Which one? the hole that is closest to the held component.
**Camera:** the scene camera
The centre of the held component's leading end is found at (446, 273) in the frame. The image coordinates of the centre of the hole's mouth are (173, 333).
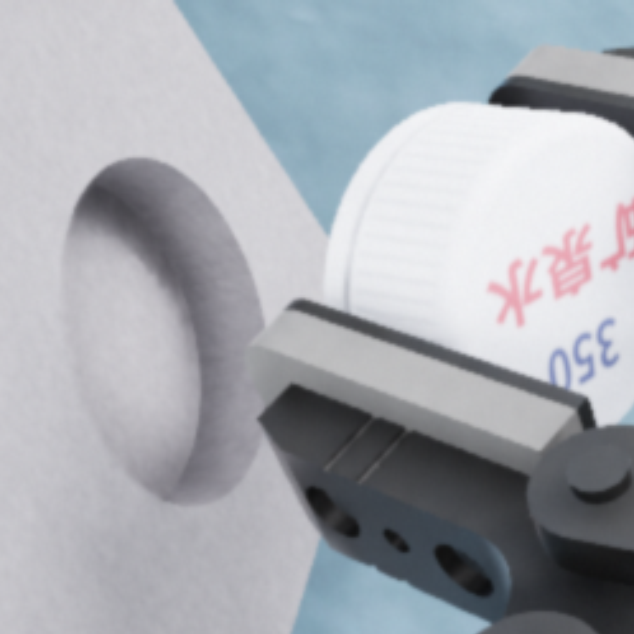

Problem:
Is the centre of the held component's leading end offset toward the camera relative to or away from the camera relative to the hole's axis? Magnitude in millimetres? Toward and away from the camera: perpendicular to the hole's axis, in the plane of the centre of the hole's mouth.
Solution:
0 mm
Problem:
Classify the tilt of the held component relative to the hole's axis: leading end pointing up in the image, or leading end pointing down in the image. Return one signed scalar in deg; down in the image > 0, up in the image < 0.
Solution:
-15
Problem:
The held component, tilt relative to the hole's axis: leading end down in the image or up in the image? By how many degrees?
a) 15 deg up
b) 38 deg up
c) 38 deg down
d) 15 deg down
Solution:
a
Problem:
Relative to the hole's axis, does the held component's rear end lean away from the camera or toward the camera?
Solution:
toward
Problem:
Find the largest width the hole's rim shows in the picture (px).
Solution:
355 px
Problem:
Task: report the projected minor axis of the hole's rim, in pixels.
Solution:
199 px
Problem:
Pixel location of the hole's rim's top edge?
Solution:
(134, 157)
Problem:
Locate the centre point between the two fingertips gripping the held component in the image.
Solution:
(461, 279)
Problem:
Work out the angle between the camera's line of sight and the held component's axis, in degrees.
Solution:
45 deg
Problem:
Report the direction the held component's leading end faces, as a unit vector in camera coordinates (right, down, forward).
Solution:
[-0.64, -0.25, 0.72]
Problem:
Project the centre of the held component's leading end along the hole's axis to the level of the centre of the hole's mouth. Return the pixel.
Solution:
(172, 333)
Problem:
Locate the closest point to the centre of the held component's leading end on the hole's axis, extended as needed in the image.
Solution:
(448, 273)
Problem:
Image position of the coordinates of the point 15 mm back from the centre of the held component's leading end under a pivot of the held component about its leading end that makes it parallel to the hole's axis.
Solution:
(585, 243)
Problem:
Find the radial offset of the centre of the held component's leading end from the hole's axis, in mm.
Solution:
0 mm
